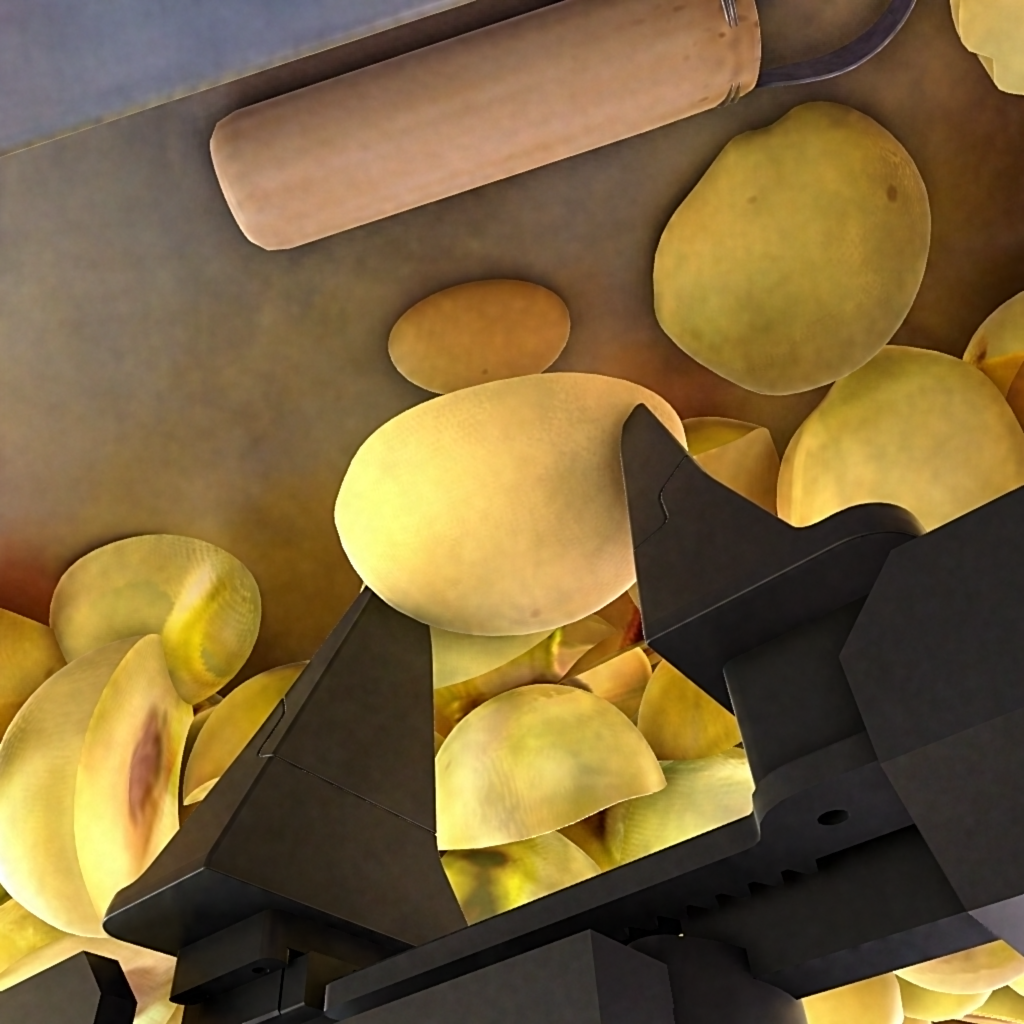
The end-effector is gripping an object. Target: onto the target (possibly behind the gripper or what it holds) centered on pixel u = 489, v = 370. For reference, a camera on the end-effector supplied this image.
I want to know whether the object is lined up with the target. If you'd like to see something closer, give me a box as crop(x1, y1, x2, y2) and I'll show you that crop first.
crop(220, 160, 810, 750)
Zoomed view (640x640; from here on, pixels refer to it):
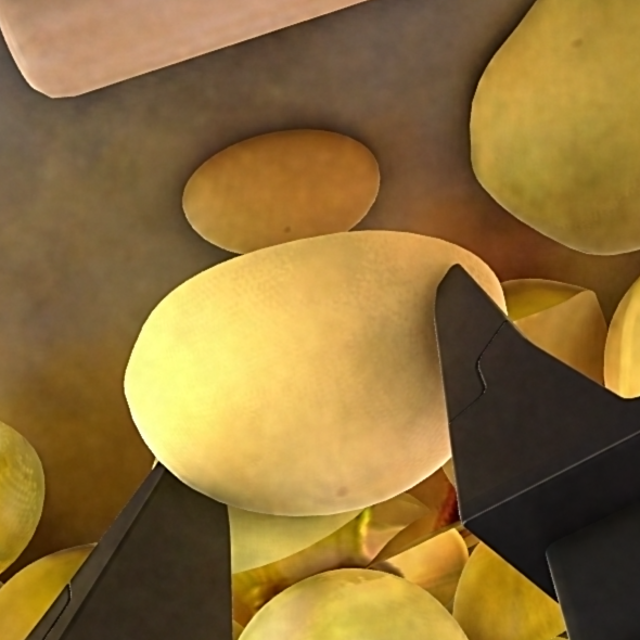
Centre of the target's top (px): (292, 228)
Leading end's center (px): (316, 352)
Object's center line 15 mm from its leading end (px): (335, 419)
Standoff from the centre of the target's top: 32.4 mm
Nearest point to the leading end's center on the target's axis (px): (326, 341)
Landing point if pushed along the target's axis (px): (283, 239)
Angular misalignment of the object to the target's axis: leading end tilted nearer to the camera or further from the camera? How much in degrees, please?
Nearer, 5°
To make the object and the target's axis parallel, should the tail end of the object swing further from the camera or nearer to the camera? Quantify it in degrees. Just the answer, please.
Nearer, 5°
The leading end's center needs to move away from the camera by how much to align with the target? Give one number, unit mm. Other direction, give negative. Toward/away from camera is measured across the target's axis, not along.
-2.1
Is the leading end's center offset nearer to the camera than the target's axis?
No
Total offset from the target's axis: 3.1 mm
